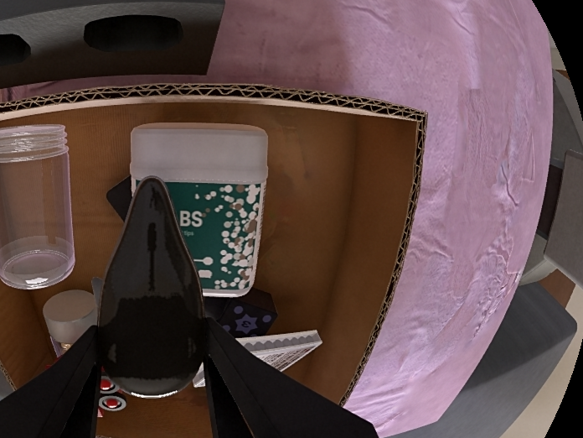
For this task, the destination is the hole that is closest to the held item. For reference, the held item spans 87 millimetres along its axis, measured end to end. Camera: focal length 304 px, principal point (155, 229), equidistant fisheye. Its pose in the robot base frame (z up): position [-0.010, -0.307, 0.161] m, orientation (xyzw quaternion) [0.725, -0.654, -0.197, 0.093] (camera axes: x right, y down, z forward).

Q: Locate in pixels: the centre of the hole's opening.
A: (133, 33)

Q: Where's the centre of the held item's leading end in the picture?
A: (152, 175)

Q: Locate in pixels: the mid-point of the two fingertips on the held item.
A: (151, 333)

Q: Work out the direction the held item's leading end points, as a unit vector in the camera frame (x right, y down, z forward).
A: [0.01, -1.00, -0.05]

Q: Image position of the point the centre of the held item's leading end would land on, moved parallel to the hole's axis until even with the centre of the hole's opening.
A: (150, 46)

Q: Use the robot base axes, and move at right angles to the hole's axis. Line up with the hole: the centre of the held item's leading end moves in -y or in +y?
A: +y

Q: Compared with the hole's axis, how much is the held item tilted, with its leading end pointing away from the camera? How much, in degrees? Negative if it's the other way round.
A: -9

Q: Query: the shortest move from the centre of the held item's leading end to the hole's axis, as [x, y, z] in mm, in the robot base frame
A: [3.8, 6.0, 8.6]

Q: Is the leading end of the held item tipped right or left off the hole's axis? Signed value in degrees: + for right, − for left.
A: 1

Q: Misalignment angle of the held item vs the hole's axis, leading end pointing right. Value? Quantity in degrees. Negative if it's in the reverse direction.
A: 1

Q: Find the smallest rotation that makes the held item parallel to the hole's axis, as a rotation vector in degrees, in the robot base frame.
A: [0, 9, 3]

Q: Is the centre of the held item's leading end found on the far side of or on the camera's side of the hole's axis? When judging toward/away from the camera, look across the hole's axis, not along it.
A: far side

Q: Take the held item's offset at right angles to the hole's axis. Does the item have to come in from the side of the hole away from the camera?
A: Yes

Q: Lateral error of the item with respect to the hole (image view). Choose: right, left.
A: Right

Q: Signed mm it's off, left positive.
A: -7 mm
